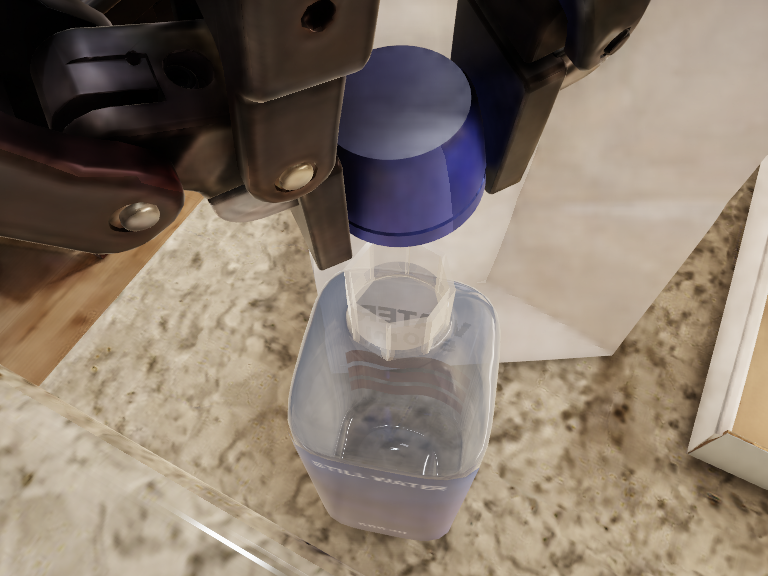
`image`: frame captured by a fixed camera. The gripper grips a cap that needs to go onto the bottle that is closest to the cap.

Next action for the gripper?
Swing the cap's top 5 deg right and 4 deg to the far side, pivoting on its leading end. Shift the cap 5 mm to the near side. Then guide it straight on.
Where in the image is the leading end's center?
(403, 180)
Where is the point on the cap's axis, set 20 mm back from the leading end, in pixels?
(394, 105)
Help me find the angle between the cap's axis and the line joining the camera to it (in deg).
38 deg
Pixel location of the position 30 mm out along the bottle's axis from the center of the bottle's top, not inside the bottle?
(401, 195)
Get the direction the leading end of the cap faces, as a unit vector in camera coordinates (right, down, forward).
[0.10, 0.46, 0.88]
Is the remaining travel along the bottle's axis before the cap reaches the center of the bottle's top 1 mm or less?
no
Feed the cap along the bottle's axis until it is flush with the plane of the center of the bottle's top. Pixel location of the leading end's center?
(400, 262)
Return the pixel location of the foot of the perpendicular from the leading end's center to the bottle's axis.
(401, 199)
